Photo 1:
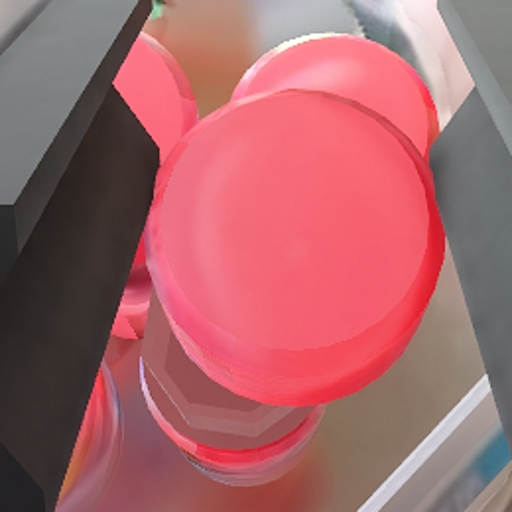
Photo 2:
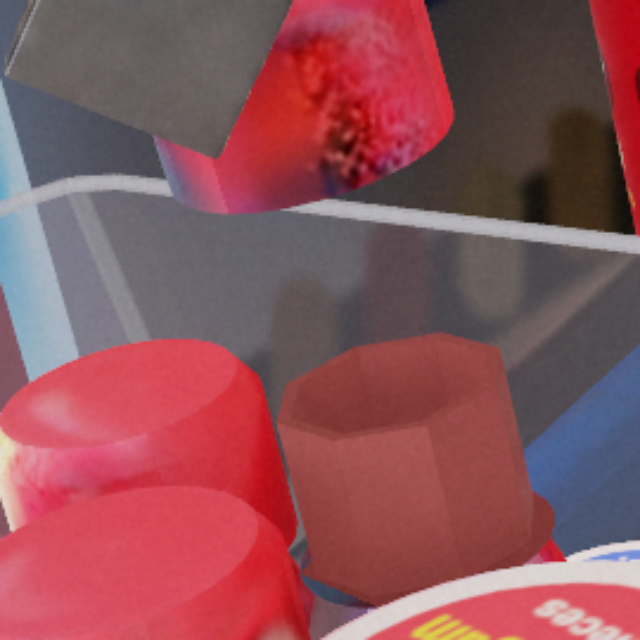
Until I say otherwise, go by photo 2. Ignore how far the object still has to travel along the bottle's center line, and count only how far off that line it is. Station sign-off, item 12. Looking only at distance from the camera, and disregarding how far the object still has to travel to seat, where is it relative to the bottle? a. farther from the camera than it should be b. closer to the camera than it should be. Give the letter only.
a
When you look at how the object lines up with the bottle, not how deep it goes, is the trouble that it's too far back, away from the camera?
Yes
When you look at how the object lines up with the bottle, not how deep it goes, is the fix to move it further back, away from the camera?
No
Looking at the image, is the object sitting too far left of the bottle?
Yes
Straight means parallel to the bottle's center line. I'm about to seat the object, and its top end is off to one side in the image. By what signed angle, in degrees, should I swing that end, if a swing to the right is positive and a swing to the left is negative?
3°
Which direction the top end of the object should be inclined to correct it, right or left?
It should be inclined to the right.
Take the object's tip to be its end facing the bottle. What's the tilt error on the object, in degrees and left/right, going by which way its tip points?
3° right
